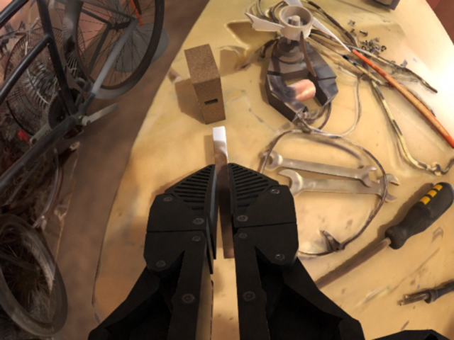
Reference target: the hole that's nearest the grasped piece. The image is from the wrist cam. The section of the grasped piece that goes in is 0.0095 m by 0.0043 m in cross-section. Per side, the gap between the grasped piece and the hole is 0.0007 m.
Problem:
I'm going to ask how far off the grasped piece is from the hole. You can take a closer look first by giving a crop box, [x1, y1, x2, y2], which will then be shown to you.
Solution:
[170, 60, 280, 170]
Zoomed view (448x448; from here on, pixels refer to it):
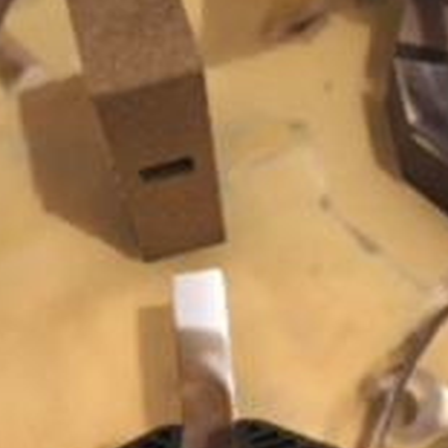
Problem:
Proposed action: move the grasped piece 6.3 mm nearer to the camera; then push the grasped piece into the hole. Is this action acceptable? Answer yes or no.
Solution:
No. Swing the grasped piece's back end 9.8° to the right, pivoting on its leading end. Roll it 7.4° clockwise, as seen from its back end. Then make that move, and guide it straight in.
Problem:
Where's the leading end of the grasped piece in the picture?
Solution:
(196, 276)
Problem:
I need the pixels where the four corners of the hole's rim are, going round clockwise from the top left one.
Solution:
(136, 170), (192, 155), (195, 170), (140, 185)
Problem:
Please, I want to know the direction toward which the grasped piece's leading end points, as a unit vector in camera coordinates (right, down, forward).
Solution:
[-0.09, -0.97, 0.24]
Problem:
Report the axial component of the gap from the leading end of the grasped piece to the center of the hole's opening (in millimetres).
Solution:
20.4 mm
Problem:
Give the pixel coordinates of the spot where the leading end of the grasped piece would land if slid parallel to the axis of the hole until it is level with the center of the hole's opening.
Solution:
(170, 186)
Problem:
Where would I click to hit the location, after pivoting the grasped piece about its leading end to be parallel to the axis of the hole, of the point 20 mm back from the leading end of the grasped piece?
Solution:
(224, 373)
